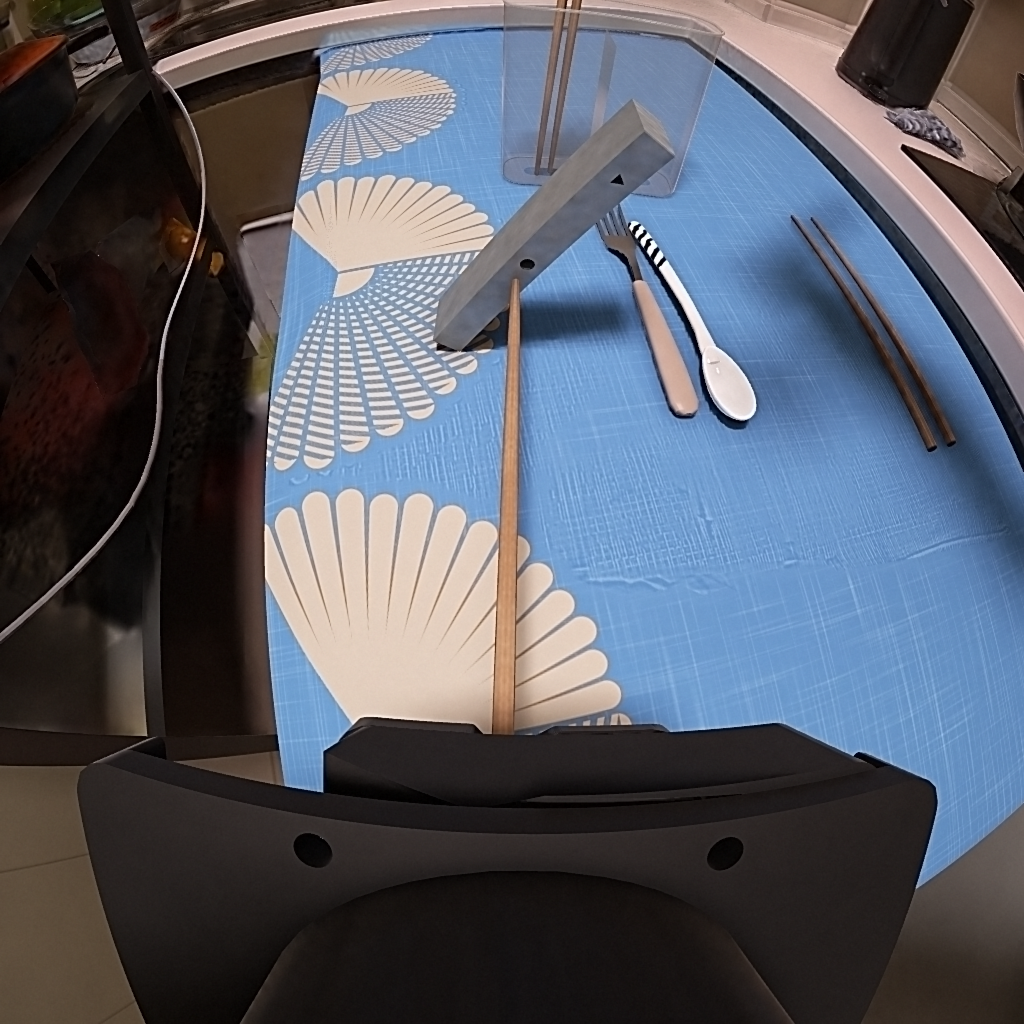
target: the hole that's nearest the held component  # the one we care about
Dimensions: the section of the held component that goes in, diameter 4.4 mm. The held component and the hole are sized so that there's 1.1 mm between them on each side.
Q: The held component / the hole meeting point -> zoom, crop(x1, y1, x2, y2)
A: crop(450, 230, 550, 330)
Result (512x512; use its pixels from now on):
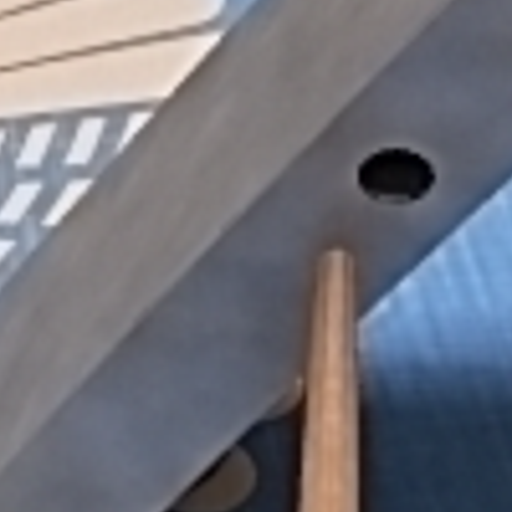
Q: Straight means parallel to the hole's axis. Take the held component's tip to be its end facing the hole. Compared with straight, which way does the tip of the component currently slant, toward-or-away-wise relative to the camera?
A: Away from the camera
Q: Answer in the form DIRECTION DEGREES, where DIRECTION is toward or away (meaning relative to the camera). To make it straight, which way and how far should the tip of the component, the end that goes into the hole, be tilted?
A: toward 5
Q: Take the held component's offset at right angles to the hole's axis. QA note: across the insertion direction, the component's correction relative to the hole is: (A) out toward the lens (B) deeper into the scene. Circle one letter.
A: A
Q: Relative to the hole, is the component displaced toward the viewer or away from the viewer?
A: Away from the viewer
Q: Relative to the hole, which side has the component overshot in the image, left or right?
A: Left
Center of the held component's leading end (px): (336, 259)
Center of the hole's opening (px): (396, 176)
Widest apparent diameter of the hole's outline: 78 px
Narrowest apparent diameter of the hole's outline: 56 px
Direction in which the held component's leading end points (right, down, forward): [0.02, -0.89, 0.45]
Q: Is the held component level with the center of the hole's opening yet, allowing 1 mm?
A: Yes
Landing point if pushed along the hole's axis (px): (336, 257)
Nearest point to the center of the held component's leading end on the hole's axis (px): (396, 178)
